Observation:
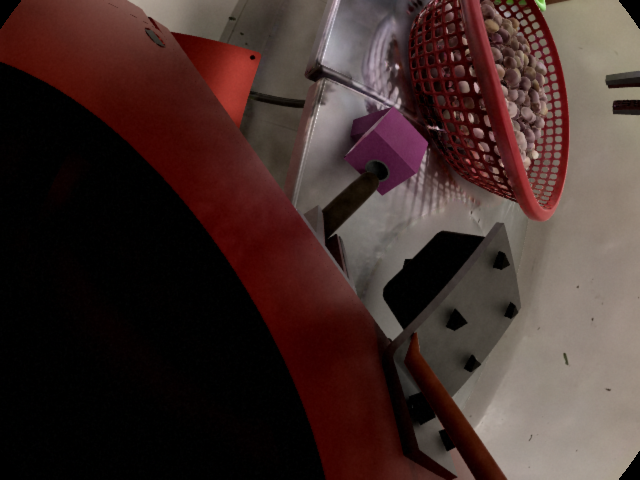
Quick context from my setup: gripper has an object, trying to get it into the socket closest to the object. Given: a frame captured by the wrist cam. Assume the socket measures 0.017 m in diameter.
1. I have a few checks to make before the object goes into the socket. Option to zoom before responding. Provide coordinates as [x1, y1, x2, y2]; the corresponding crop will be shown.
[300, 150, 400, 250]
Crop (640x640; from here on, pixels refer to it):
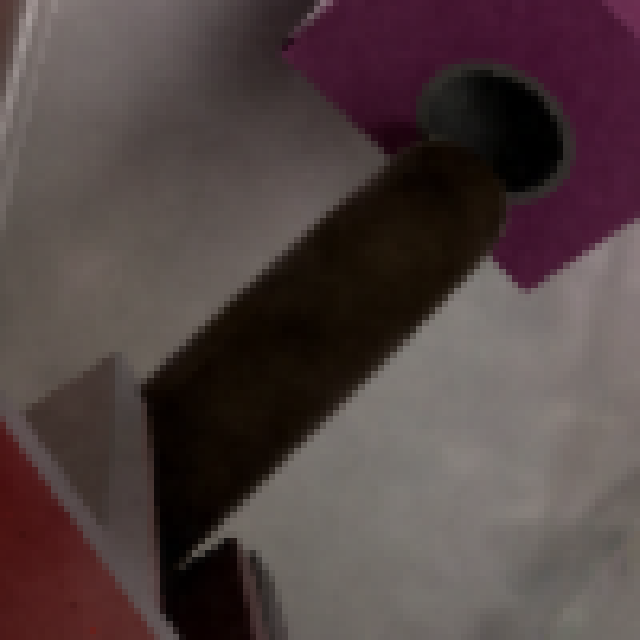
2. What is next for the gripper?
Swing the object's rear end 10° to the right and 3° toward the viewer, pivoting on its leading end. Move the object 2.4 mm toward the viewer. Then push it straight in.
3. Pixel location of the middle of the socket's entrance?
(494, 133)
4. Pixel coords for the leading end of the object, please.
(458, 189)
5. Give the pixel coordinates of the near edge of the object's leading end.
(482, 149)
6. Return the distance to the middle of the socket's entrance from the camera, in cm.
20.6 cm
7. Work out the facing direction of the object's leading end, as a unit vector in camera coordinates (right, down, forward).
[0.62, -0.62, 0.48]
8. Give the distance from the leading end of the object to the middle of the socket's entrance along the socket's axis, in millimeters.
9.8
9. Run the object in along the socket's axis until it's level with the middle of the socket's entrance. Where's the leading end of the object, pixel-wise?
(485, 146)
